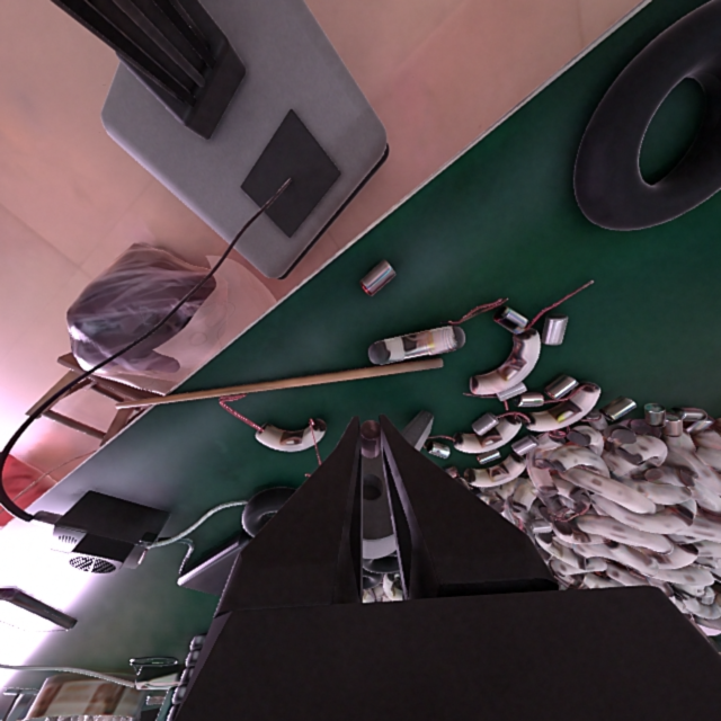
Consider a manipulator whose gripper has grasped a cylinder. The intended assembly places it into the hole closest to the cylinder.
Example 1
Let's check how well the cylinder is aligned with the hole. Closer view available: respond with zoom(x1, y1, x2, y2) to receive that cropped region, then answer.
zoom(290, 380, 410, 500)
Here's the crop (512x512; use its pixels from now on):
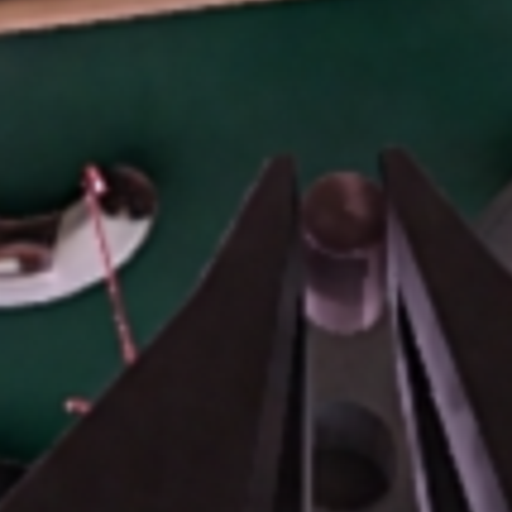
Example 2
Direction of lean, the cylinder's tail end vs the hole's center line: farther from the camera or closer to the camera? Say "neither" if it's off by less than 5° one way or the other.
closer
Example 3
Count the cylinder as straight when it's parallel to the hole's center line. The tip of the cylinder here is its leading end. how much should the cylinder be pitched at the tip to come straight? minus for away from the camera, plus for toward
+10°
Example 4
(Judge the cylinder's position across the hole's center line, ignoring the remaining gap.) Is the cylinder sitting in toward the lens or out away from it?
out
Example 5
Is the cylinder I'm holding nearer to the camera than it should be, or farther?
It's farther than it should be.
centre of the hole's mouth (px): (341, 453)
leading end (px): (342, 292)
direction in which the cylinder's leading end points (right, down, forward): [0.00, 0.77, 0.64]
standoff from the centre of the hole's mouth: 0.026 m
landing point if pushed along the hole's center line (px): (338, 418)
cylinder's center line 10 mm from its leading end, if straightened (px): (344, 237)
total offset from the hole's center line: 0.005 m
